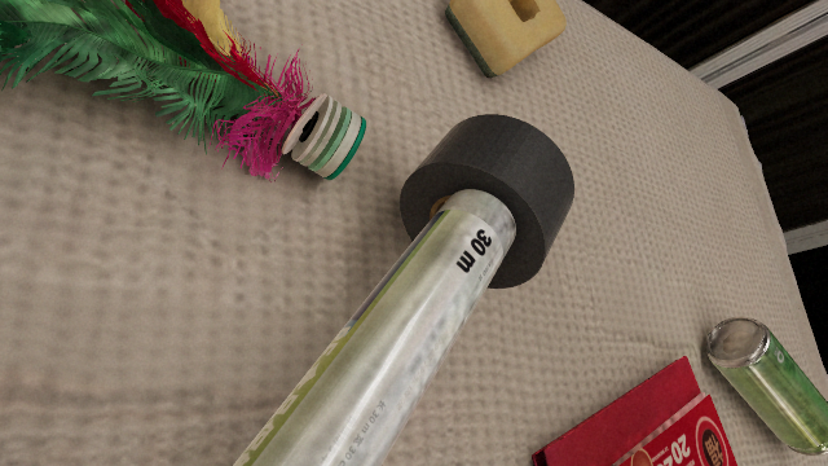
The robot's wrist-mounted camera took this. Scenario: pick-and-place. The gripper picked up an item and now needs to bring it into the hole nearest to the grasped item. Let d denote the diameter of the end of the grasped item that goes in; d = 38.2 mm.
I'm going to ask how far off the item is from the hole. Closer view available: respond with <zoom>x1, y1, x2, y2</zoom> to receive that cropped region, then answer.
<zoom>290, 116, 640, 466</zoom>
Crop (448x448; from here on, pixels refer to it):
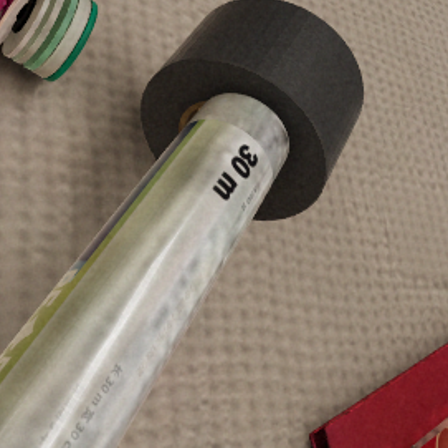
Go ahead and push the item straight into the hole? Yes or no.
No. Shift the item 2.3 mm left and 13.0 mm to the far side. Then slide it straight in.
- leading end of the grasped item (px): [244, 132]
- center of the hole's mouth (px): [227, 146]
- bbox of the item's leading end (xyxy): [200, 91, 290, 171]
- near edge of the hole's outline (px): [247, 116]
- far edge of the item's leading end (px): [225, 159]
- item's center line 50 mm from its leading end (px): [182, 220]
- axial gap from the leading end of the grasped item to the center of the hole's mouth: 1.6 mm
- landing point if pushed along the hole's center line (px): [245, 130]
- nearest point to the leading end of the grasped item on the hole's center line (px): [226, 148]
